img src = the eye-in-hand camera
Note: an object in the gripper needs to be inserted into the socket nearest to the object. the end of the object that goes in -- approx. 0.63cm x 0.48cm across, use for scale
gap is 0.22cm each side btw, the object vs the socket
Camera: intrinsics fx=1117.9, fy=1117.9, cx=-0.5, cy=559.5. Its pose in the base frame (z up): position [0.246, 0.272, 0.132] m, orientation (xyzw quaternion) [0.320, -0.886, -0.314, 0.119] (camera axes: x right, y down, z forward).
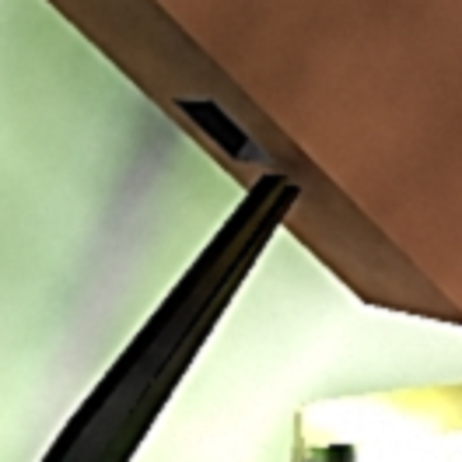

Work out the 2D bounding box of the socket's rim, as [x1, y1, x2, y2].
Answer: [176, 100, 272, 160]
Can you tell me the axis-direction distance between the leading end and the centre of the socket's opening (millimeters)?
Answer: 1.6 mm
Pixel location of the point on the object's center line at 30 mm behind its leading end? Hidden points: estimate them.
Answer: (131, 394)
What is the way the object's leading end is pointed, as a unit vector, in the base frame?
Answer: [0.01, -0.91, -0.42]
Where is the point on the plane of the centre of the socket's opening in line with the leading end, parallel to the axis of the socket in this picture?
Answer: (291, 169)
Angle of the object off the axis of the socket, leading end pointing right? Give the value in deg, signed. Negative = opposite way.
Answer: 0
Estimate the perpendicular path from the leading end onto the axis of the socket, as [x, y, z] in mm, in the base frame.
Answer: [7.1, 2.8, -5.9]
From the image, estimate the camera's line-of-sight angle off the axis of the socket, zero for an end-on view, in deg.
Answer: 73°
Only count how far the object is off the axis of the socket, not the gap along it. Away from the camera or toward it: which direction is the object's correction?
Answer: Away from the camera.
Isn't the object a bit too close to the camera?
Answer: Yes
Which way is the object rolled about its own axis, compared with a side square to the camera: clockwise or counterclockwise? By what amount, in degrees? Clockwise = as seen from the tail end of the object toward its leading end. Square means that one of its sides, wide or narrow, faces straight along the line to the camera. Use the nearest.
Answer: Unclear from this view: somewhere between 47° clockwise and 16° clockwise. I'd look again from closer, or from another side.
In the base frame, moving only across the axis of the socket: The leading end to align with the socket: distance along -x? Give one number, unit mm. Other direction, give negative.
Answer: -7.1
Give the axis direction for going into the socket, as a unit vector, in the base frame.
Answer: [0.00, -0.91, -0.42]
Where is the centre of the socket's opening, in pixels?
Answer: (223, 131)
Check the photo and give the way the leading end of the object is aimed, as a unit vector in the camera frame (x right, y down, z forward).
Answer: [0.57, -0.81, -0.12]
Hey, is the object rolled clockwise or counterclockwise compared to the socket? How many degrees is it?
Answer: Unclear from this view: probably between 18° clockwise and 13° counterclockwise. I'd look again from closer, or from another side.
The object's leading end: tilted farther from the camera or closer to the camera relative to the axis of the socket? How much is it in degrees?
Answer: Closer, 1°
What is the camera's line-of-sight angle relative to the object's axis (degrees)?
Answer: 74°
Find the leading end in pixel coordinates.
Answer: (282, 181)
